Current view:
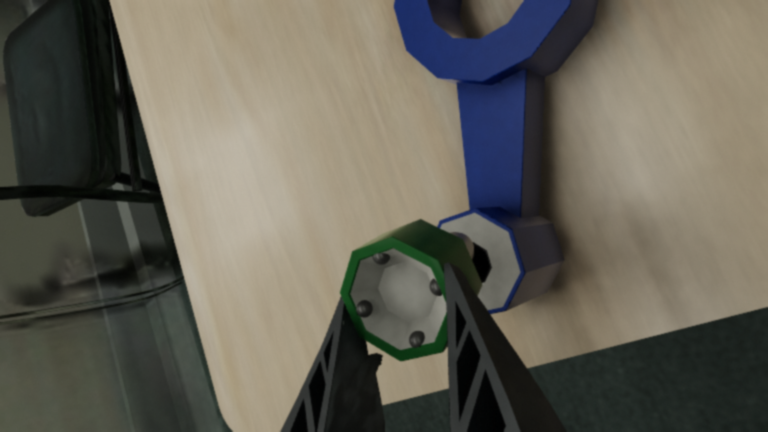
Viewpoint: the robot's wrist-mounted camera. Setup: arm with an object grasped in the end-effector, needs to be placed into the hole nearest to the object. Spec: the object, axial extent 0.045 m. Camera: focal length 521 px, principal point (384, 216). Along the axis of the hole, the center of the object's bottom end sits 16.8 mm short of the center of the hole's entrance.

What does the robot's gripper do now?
Swing the object's back end 13° toward the top of the picture and 5° to the far side, pivoting on its leading end. Move the object 6.3 mm toward the bottom of the picture and 6.3 mm to the far side. Then slide it straight in.
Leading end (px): (459, 247)
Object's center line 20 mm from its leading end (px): (435, 267)
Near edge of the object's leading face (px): (474, 243)
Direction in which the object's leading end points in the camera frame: [0.46, -0.24, 0.85]
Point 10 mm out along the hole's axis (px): (457, 267)
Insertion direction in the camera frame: [0.60, -0.04, 0.80]
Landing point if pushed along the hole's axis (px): (483, 242)
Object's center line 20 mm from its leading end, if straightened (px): (425, 253)
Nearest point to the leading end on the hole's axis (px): (446, 270)
